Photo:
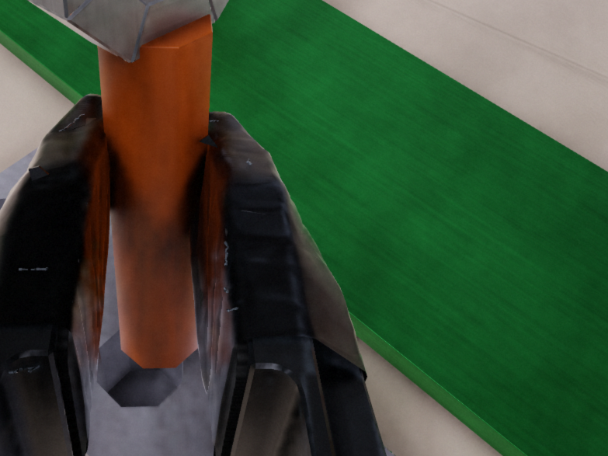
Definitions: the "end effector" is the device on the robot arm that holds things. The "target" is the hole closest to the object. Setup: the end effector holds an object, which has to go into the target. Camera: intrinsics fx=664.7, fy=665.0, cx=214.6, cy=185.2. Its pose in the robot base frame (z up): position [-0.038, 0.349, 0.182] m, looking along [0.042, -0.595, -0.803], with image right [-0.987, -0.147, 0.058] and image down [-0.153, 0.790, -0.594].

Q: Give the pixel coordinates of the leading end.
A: (159, 336)

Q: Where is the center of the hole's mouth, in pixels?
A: (140, 364)

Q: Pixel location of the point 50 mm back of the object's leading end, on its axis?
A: (156, 134)

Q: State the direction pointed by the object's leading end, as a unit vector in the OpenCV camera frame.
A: [-0.05, 0.76, 0.65]

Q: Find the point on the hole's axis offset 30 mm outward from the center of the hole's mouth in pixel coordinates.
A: (135, 298)

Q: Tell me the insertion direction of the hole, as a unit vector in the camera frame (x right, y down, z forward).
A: [-0.06, 0.59, 0.80]

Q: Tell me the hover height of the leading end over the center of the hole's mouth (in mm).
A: 9.6 mm

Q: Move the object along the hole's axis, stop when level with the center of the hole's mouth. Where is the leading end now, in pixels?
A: (160, 355)

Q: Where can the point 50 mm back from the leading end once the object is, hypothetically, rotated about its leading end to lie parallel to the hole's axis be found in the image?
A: (156, 189)

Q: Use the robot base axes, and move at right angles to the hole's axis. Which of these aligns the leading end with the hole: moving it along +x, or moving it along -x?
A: +x

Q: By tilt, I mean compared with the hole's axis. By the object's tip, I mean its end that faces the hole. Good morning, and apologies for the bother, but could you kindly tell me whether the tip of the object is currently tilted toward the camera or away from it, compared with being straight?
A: Toward

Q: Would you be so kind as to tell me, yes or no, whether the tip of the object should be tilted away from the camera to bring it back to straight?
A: Yes

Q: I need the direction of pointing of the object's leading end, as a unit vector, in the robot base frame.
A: [-0.04, 0.22, -0.97]

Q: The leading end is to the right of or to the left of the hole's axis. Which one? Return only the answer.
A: right

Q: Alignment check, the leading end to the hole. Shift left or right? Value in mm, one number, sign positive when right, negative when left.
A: -4.2

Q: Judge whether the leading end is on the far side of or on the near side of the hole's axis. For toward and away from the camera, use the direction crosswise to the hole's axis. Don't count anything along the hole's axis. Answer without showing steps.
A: far side

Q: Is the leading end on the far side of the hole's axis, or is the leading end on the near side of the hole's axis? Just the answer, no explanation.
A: far side

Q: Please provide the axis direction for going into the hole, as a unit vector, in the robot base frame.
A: [0.00, 0.00, -1.00]
